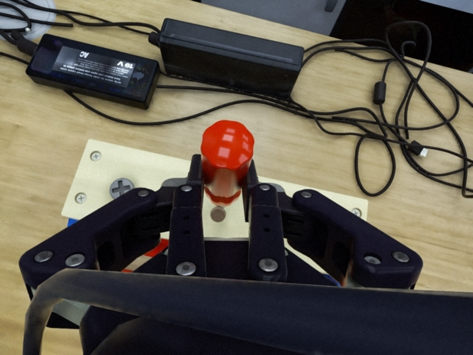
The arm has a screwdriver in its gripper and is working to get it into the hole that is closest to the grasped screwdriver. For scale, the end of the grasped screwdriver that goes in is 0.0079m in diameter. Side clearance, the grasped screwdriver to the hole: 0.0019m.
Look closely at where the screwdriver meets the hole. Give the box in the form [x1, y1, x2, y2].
[150, 150, 250, 250]
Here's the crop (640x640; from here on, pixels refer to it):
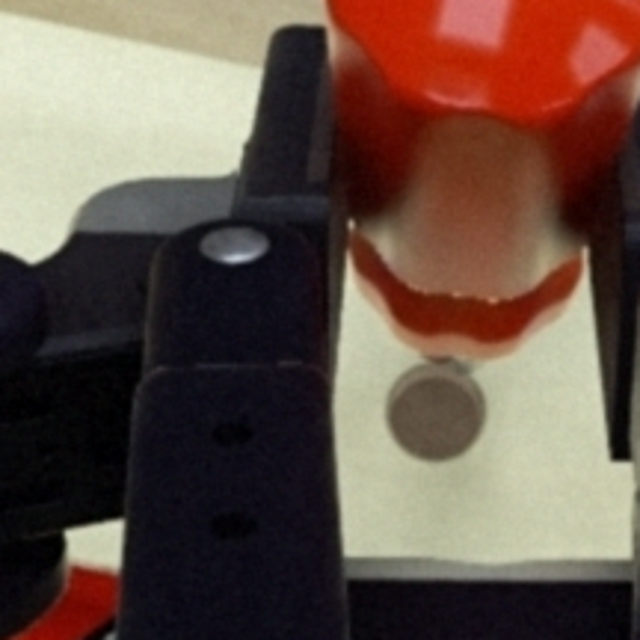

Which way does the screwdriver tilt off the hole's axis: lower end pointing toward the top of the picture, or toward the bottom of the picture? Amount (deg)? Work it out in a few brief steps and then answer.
Lower end at (456, 354)
50 mm back along its center line: (466, 252)
If it were straight, that would be at (467, 261)
The difference has a component of 8.5 px toward the top of the picture
At about 9.08 px/mm, that's 8.5 / 9.08 = 0.9 mm
Its top leans asin(0.9 / 50) = 1° that way, so its lower end points toward the bottom of the picture
=> 1° down

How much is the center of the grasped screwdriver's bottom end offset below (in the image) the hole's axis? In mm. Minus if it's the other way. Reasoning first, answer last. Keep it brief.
Lower end at (456, 354), hole at (435, 411)
Gap along the axis ≈ 2.2 mm
Pushed straight in, it lands at (455, 357)
Its miss has a component of 54.2 px toward the top of the picture
Scale that way ≈ 7.59 px/mm
Offset = 54.2 / 7.59 = 7.1 mm
=> -7.1

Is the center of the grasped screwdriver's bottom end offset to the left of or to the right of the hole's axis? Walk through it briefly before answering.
Lower end at (456, 354), hole at (435, 411)
Gap along the axis ≈ 2.2 mm
Pushed straight in, it lands at (455, 357)
Its miss has a component of 19.2 px right
Scale that way ≈ 7.69 px/mm
Offset = 19.2 / 7.69 = 2.5 mm
=> Right

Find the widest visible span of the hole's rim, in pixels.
94

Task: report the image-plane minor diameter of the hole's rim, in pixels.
92

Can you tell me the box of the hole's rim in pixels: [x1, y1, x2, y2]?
[388, 365, 482, 458]

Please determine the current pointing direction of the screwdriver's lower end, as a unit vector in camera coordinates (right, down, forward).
[-0.07, 0.30, 0.95]

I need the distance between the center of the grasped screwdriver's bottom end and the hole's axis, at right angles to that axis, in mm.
7.6
